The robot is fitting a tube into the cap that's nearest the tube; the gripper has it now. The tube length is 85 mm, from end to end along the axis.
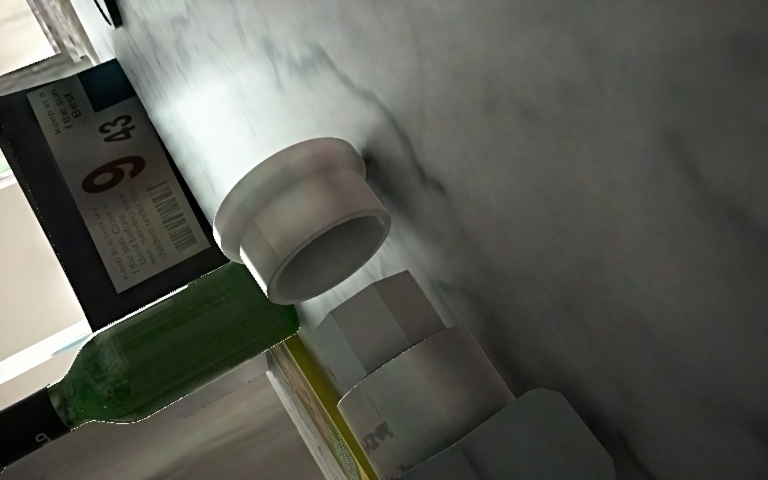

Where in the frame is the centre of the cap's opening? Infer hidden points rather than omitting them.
x=331, y=259
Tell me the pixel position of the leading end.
x=364, y=305
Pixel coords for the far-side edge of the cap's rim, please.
x=344, y=277
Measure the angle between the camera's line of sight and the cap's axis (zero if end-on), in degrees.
67.9
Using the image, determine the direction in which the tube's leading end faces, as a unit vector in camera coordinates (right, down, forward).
[-0.53, -0.80, 0.30]
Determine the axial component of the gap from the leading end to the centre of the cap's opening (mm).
10.6
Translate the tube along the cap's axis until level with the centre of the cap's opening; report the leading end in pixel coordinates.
x=334, y=264
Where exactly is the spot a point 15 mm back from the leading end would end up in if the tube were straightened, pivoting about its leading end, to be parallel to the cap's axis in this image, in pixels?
x=408, y=367
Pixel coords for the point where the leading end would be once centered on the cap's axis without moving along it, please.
x=361, y=301
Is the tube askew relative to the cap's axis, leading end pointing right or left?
right
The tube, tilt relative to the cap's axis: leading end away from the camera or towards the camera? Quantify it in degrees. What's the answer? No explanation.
3.5 degrees towards
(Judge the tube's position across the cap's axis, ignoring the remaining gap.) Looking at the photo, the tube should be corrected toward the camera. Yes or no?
Yes
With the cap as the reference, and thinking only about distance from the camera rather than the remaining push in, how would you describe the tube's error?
Further from the camera than the target
